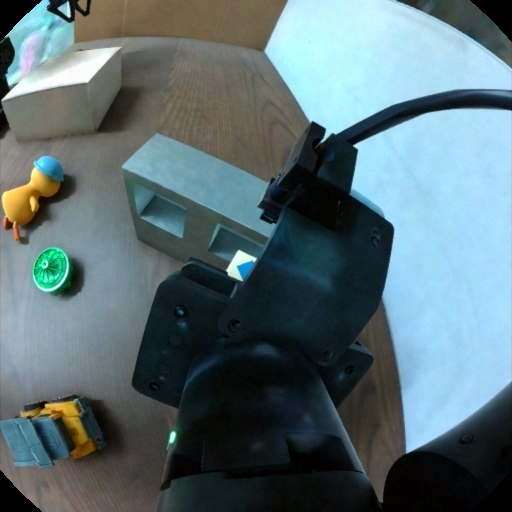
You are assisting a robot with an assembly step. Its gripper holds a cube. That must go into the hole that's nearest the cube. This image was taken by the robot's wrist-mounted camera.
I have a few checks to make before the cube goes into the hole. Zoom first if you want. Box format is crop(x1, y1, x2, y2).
crop(130, 160, 340, 370)
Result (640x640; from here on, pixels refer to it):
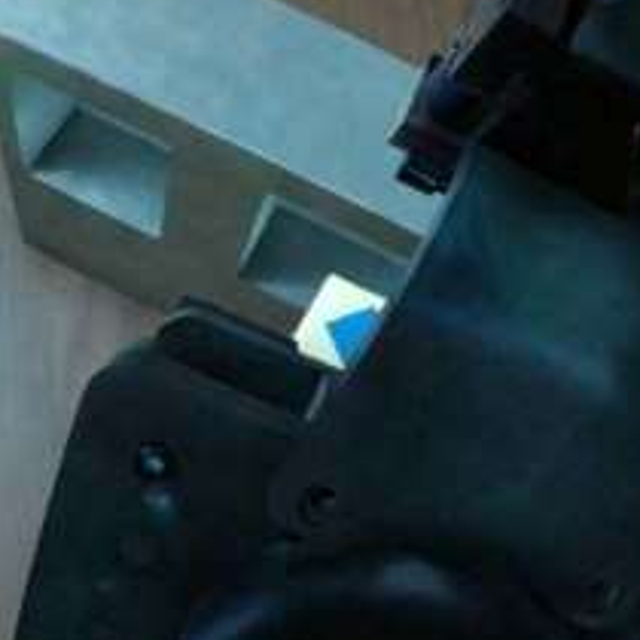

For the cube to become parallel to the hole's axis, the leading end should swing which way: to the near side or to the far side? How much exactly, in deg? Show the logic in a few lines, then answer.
If it were straight, the cube would be seen about 65° from end-on
It's seen about 66° from end-on
Its tail end leans 66 - 65 = 1° to the far side, so its leading end points to the near side
=> Far side, 1 degree

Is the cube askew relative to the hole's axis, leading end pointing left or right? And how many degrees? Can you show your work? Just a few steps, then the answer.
Leading end at [393, 348]
10 mm back along its center line: [381, 381]
If it were straight, that would be at [381, 381]
The difference has a component of 0.3 px right
At about 3.86 px/mm, that's 0.3 / 3.86 = 0.1 mm
Its tail end leans asin(0.1 / 10) = 1° that way, so its leading end points left
=> Left, 1 degree

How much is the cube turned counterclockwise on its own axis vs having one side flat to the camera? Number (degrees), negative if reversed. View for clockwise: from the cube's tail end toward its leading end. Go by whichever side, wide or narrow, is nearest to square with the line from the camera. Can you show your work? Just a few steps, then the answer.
Across its leading end, its midline runs from [308, 309] to [474, 384]
Square to the camera, that would run from [306, 316] to [480, 379]
So it's rolled about 11° clockwise
=> -11

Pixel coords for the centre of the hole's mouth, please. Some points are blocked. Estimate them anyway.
[332, 279]

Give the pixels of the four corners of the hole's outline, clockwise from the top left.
[266, 190], [451, 282], [384, 348], [236, 277]

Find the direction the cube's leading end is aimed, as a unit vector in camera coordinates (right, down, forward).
[0.32, -0.83, 0.46]

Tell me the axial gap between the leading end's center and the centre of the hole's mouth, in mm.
13.5 mm

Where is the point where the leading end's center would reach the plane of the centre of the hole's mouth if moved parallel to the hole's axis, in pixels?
[408, 306]
